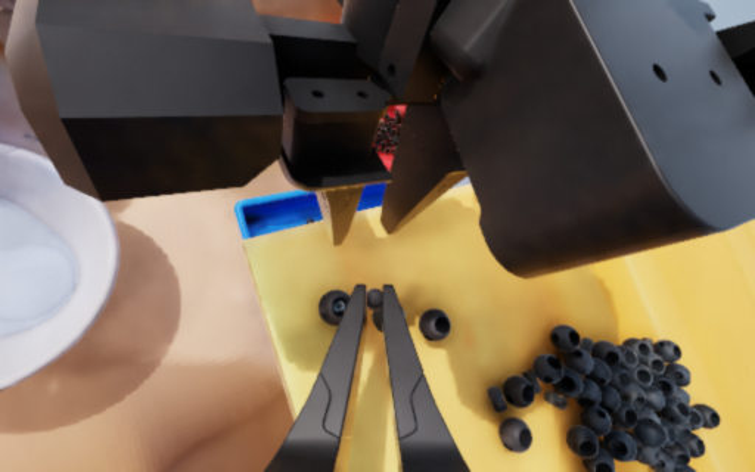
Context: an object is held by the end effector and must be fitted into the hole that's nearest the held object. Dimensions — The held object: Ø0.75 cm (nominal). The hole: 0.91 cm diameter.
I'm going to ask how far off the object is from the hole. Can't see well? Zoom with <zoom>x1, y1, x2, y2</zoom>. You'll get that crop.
<zoom>300, 240, 450, 390</zoom>
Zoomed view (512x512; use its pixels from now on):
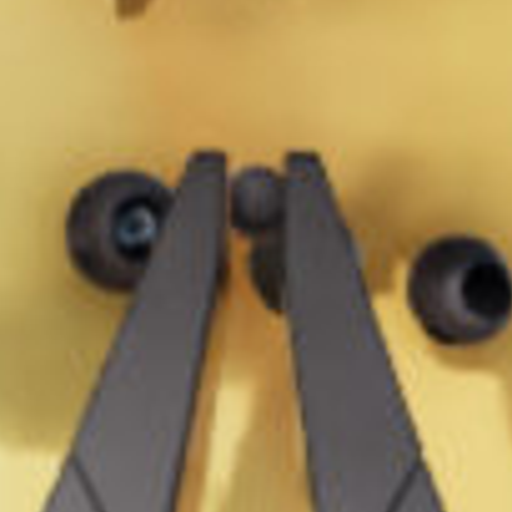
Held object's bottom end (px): x=259, y=215
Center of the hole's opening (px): x=141, y=227
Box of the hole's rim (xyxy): [110, 194, 171, 261]
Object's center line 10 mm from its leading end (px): x=257, y=200
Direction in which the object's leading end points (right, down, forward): [0.02, 0.36, 0.93]
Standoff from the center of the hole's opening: 22.5 mm
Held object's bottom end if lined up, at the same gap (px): x=196, y=217
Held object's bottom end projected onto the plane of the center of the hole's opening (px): x=198, y=225
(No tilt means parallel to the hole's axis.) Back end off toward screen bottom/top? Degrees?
Toward screen top, 10.2°
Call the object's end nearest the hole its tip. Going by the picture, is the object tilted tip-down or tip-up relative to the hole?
tip-down
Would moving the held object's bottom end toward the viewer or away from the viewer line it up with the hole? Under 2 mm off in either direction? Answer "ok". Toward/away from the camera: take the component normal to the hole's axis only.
Toward
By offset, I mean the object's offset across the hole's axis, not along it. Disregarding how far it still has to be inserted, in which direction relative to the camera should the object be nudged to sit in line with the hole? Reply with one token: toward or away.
toward
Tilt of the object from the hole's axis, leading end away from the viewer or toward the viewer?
Away
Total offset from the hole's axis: 8.6 mm
